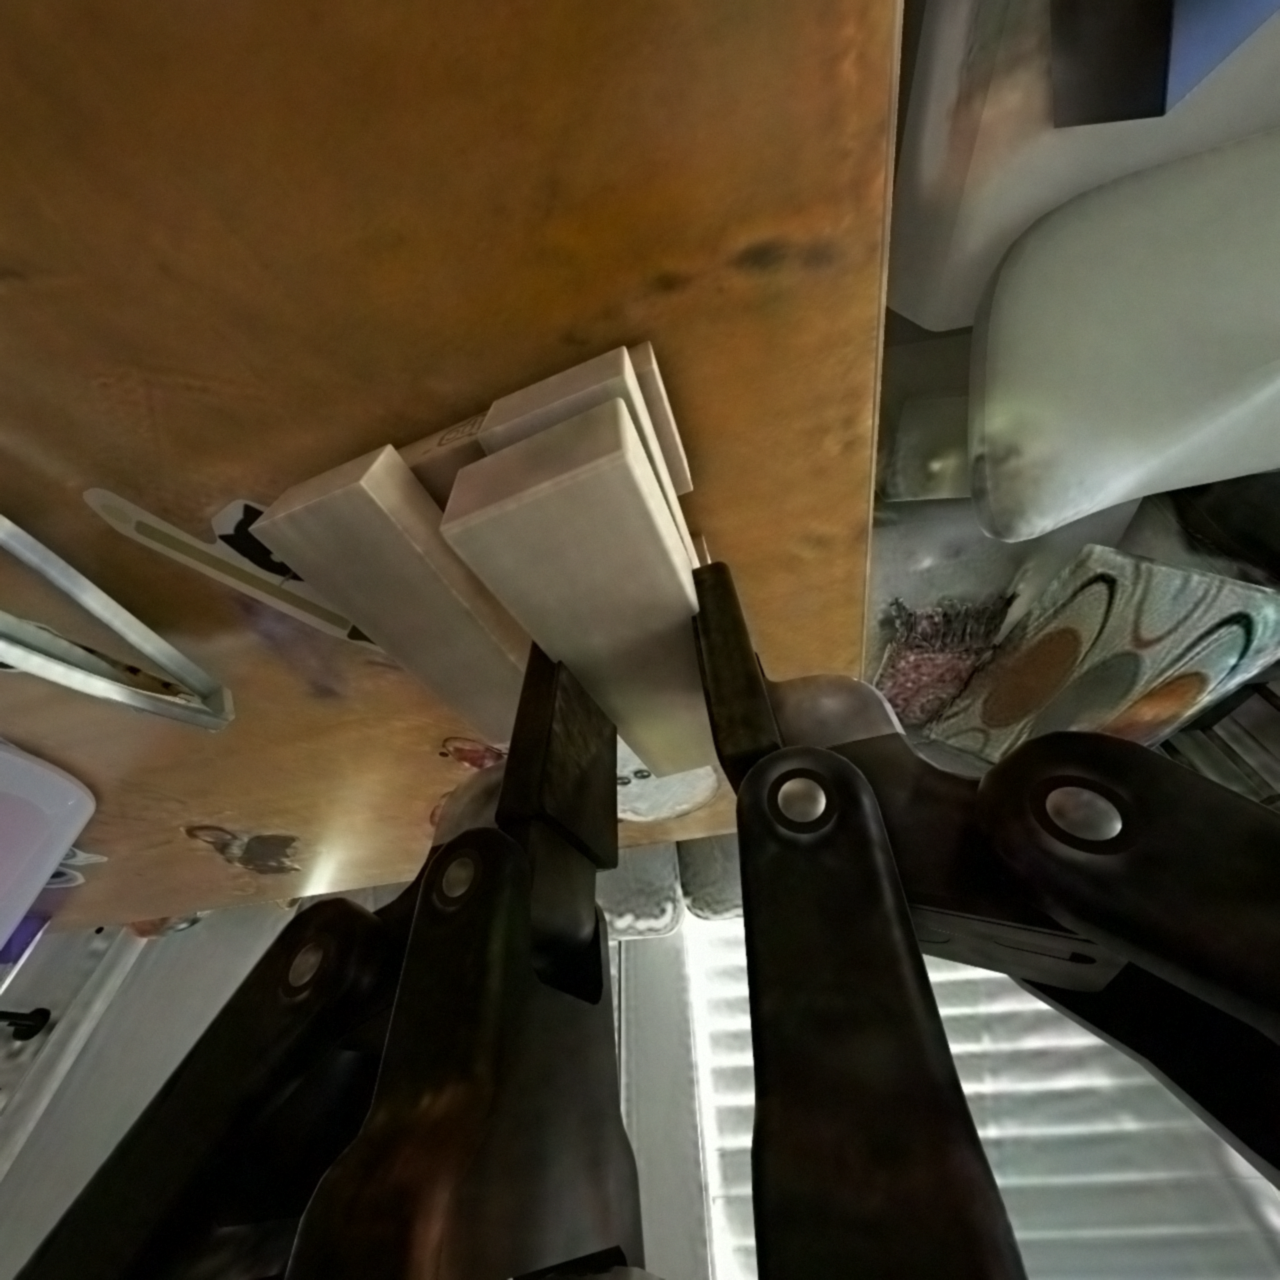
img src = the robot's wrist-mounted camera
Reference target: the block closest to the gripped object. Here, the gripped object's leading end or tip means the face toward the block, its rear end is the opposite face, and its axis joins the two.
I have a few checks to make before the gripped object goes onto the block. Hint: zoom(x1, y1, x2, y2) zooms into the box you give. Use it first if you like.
zoom(390, 200, 990, 800)
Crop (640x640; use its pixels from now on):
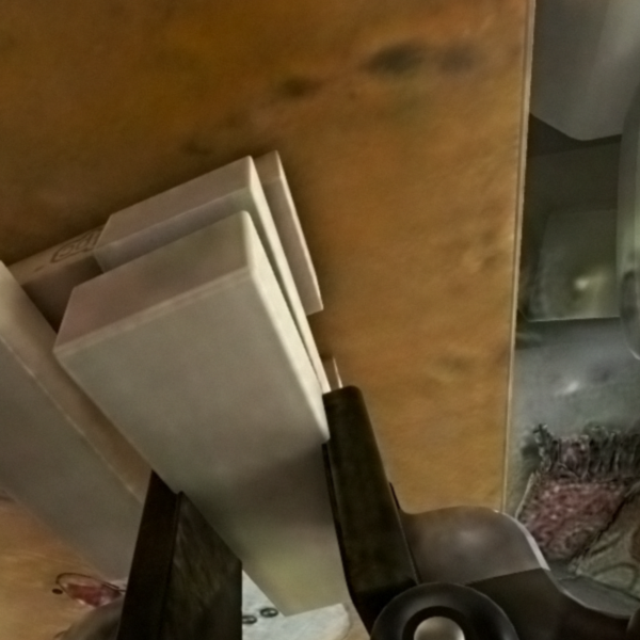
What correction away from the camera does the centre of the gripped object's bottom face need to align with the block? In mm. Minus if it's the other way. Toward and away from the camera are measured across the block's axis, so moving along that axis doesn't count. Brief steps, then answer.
Leading end at (267, 441), block at (263, 418)
Gap along the axis ≈ 7.2 mm
Pushed straight on, it lands at (266, 415)
Its miss has a component of 2.5 px toward the camera
Scale that way ≈ 4.17 px/mm
Offset = 2.5 / 4.17 = 0.6 mm
=> 0.6
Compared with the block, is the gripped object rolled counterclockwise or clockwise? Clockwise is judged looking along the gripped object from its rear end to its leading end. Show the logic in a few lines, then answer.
Across its leading end, its midline runs from (204, 463) to (334, 419)
Matched to the block, that would run from (203, 461) to (334, 420)
So it's rolled about 2° counterclockwise
=> Counterclockwise
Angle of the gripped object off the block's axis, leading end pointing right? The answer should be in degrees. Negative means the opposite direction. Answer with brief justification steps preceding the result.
Leading end at (267, 441)
10 mm back along its center line: (272, 485)
If it were straight, that would be at (269, 483)
The difference has a component of 3.0 px right
At about 6.18 px/mm, that's 3.0 / 6.18 = 0.5 mm
Its rear end leans asin(0.5 / 10) = 3° that way, so its leading end points left
=> -3
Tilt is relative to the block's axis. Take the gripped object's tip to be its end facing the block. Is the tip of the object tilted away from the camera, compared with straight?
No
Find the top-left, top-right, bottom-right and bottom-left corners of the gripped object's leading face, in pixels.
(70, 286), (246, 205), (380, 530), (277, 559)
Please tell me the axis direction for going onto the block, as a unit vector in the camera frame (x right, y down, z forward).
[-0.03, -0.71, 0.70]
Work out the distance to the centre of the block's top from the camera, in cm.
9.5 cm
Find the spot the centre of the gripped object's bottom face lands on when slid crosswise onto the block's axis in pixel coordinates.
(264, 444)
